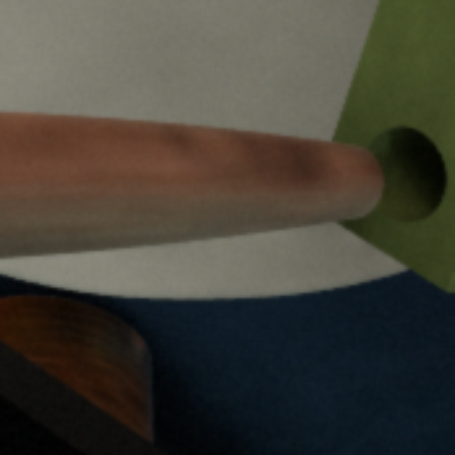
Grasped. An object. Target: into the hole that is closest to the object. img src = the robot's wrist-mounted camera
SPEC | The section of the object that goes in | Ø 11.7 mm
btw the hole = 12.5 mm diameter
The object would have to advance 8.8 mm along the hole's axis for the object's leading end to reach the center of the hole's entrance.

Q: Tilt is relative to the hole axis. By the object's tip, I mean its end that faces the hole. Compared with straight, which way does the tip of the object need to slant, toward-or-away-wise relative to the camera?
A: Toward the camera

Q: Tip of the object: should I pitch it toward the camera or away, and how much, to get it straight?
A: Toward, 4.4°

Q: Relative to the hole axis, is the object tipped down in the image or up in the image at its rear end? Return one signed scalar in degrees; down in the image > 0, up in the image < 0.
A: -6.5

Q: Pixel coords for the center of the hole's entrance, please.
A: (403, 174)

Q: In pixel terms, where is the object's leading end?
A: (358, 181)

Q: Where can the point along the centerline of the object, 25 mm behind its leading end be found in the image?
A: (227, 182)

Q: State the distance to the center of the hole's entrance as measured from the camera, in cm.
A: 21.9 cm

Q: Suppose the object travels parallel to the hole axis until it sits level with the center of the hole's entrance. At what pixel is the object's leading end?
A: (403, 173)

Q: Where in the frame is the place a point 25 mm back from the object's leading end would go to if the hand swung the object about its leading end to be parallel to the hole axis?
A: (218, 208)
